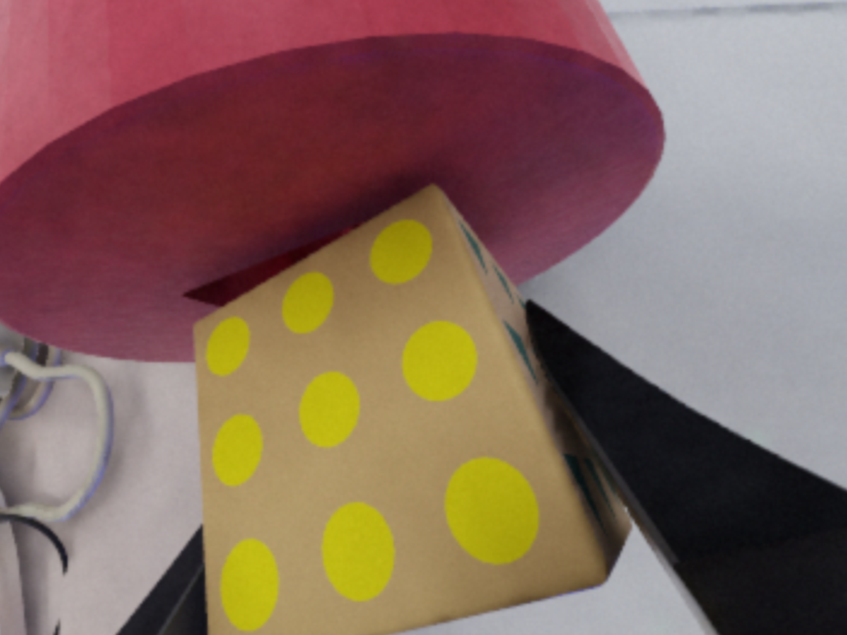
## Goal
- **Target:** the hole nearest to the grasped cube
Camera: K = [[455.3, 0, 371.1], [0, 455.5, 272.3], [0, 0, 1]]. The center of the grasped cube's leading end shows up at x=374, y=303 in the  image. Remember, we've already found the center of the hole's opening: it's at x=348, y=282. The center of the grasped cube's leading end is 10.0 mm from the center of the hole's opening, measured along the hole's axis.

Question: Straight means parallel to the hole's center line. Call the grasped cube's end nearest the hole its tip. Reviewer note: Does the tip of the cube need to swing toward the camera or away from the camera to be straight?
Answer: The tip needs to swing 11.4° toward the camera.
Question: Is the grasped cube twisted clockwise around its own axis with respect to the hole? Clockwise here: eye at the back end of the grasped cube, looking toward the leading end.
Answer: No
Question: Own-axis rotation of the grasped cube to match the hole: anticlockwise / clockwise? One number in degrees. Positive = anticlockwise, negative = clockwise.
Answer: -6.6
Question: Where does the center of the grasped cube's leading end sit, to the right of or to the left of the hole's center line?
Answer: Right
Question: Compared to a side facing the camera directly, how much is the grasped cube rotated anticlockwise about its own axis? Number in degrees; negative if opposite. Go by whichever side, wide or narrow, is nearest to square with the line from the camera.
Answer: 23.0
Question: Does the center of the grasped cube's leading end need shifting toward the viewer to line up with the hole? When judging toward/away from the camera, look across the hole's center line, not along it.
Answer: No
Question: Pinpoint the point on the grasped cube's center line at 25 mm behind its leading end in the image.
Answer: x=404, y=406
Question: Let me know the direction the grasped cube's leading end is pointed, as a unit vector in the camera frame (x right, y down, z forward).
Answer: [-0.24, -0.82, 0.52]
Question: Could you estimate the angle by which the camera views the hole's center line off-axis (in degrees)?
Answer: 70.7
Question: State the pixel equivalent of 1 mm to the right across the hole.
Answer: 3.8
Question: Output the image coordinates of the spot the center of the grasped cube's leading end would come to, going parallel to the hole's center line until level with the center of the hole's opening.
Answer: x=365, y=264
